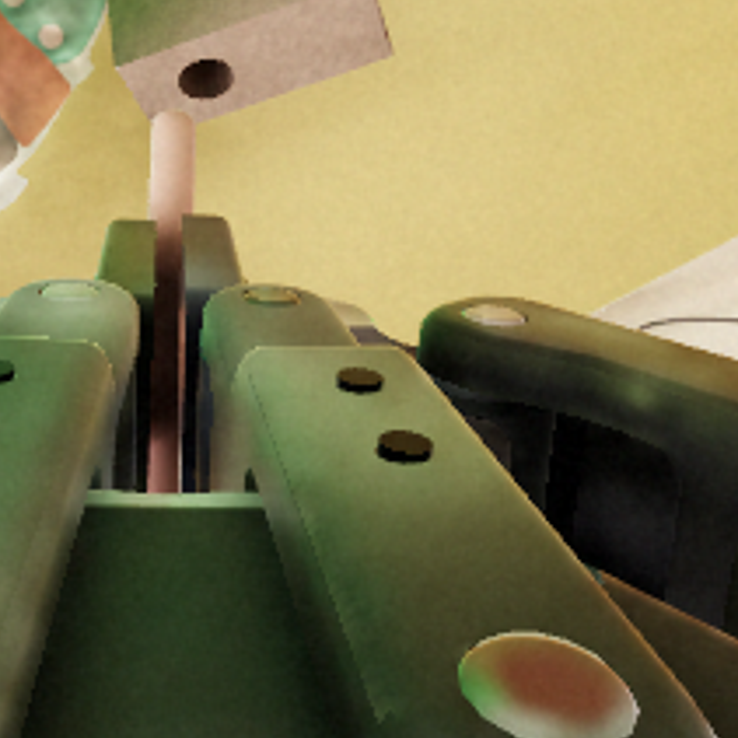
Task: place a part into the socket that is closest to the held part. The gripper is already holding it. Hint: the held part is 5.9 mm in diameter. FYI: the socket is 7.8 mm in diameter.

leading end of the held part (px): [174, 115]

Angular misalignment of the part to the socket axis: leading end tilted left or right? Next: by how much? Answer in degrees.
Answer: right, 9.2°

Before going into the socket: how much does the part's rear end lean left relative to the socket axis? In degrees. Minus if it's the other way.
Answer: 9.2

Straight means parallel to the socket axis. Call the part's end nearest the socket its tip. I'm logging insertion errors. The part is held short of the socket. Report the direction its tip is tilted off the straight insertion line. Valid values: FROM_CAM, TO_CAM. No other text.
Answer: TO_CAM
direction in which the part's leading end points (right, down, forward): [0.01, -0.91, 0.41]
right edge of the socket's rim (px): [234, 75]
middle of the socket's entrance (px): [206, 79]
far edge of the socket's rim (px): [209, 99]
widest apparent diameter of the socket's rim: 56 px
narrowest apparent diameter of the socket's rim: 40 px

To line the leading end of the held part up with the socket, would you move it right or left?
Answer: right

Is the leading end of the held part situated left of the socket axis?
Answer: yes
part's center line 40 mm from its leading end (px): [164, 403]
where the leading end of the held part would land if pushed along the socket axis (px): [170, 84]
